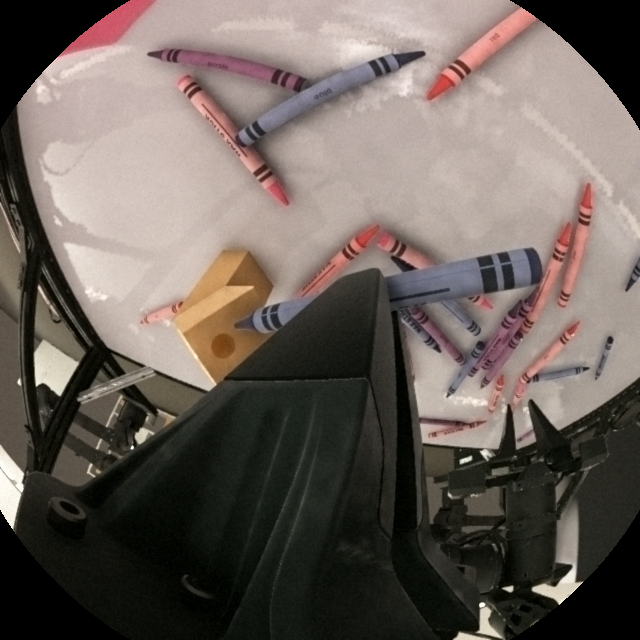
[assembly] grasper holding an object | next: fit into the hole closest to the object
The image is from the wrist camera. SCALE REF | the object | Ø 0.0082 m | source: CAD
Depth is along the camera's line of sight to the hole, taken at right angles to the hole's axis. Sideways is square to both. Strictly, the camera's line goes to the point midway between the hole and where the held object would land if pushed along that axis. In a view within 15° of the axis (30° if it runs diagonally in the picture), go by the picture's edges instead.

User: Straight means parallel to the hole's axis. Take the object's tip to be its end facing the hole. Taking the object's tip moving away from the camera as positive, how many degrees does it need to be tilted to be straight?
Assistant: 8°
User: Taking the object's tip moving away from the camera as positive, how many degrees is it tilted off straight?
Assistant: -8°
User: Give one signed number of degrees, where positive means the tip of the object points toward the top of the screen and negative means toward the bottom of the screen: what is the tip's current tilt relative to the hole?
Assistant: -22
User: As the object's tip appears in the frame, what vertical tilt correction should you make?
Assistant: Tip tilted up
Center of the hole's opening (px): [223, 346]
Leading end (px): [236, 326]
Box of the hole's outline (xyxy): [211, 333, 235, 358]
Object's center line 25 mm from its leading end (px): [286, 315]
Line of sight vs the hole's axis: 21 degrees
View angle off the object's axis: 38 degrees
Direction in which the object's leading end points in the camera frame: [-0.82, 0.15, 0.55]
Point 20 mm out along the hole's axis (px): [241, 359]
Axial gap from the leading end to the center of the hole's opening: 7.2 mm
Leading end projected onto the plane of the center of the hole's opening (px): [229, 323]
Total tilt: 23 degrees
